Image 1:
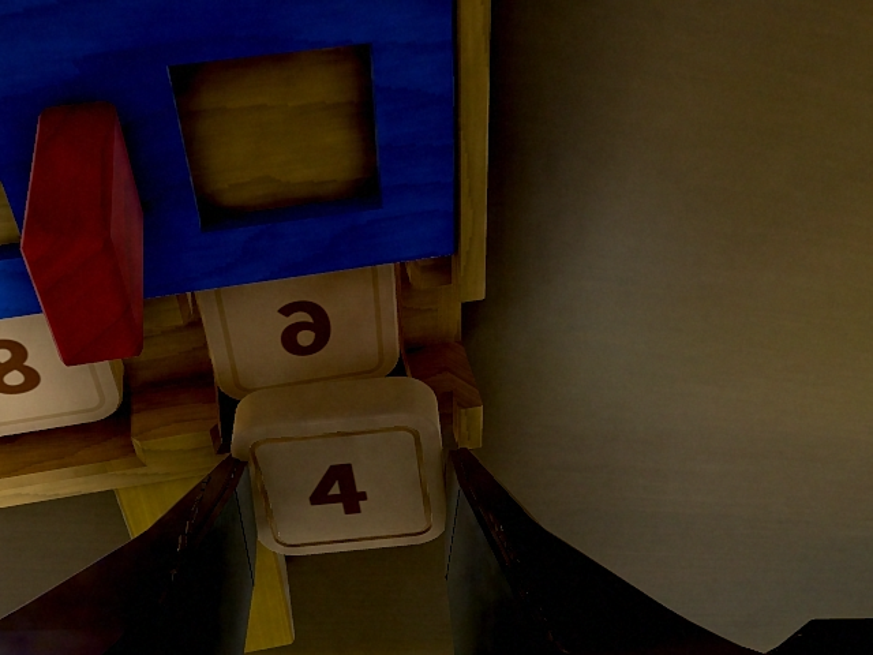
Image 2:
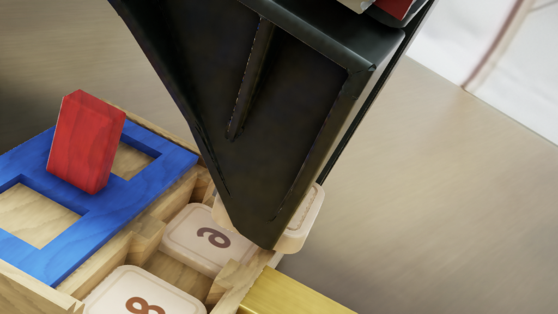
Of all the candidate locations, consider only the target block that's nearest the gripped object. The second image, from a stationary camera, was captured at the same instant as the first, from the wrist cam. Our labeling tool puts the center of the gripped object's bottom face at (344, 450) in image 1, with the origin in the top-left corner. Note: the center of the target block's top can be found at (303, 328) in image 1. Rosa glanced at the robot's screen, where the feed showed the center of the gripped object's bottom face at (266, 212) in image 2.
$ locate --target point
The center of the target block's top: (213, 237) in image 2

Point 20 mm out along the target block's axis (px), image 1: (320, 427)
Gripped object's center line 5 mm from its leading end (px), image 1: (344, 476)
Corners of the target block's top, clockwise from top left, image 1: (188, 267), (394, 237), (402, 380), (221, 409)
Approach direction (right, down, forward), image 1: [-0.20, -0.66, 0.72]
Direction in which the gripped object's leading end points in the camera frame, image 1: [-0.05, -0.65, 0.76]
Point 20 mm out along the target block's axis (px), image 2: (234, 184)
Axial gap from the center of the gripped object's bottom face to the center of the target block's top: 1.5 cm
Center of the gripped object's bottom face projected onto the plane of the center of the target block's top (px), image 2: (250, 249)
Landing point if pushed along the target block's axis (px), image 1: (331, 379)

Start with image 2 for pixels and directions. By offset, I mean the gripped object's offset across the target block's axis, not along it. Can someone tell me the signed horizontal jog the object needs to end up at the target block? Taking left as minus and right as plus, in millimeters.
-12 mm

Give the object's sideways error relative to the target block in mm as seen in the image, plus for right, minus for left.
+12 mm

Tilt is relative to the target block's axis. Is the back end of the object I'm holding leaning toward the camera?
Yes.

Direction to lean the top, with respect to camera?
Away from the camera.

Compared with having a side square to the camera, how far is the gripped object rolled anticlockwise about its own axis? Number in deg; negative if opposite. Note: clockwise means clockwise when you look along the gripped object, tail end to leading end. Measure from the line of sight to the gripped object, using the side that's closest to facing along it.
-7

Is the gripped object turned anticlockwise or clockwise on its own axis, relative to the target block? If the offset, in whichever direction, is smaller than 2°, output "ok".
Anticlockwise

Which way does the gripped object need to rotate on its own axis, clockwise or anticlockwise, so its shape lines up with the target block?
Clockwise

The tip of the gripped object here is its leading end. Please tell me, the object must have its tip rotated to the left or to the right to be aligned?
To the left.

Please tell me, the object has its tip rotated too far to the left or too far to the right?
Too far to the right.

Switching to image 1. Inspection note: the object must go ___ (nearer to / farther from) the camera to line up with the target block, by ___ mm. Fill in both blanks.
Nearer to, 12 mm

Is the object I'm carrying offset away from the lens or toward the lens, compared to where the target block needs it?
It's offset away from the lens.
